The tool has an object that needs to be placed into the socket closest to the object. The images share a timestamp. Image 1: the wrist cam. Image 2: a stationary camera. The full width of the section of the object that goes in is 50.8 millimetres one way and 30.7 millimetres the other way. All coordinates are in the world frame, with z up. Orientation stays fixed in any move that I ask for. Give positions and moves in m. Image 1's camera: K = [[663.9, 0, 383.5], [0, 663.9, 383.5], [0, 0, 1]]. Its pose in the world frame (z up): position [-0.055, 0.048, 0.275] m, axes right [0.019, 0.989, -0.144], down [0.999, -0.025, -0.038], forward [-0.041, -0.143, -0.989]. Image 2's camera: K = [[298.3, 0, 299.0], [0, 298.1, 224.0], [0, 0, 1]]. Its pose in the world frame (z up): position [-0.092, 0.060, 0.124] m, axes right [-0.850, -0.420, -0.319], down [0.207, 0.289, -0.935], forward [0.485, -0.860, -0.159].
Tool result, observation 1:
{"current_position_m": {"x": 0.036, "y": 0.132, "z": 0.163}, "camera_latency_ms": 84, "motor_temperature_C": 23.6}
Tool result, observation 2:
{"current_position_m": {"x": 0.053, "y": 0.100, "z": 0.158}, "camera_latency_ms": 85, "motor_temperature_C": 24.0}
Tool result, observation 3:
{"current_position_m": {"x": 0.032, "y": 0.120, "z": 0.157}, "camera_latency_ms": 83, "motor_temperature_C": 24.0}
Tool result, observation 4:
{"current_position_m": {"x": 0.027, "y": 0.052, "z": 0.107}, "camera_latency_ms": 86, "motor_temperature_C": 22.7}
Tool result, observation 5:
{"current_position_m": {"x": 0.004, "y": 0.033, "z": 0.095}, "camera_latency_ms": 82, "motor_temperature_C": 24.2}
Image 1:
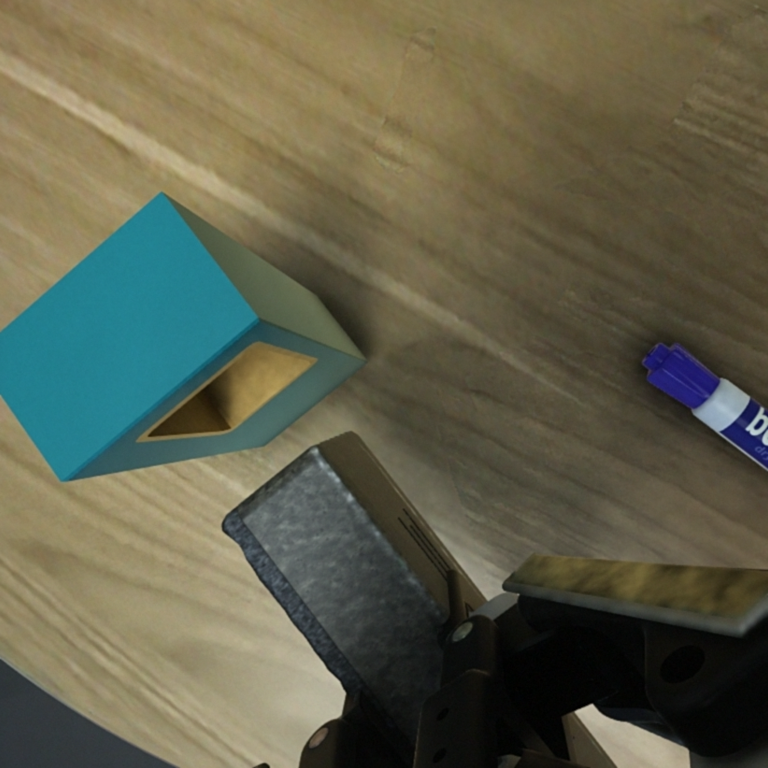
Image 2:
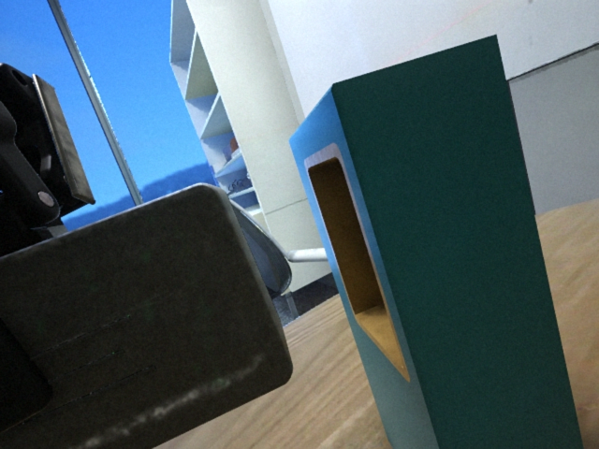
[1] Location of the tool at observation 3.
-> {"x": 0.032, "y": 0.120, "z": 0.157}
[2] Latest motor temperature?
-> 24.2 C
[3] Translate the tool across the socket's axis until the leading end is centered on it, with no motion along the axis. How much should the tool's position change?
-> {"x": 0.001, "y": -0.001, "z": -0.006}
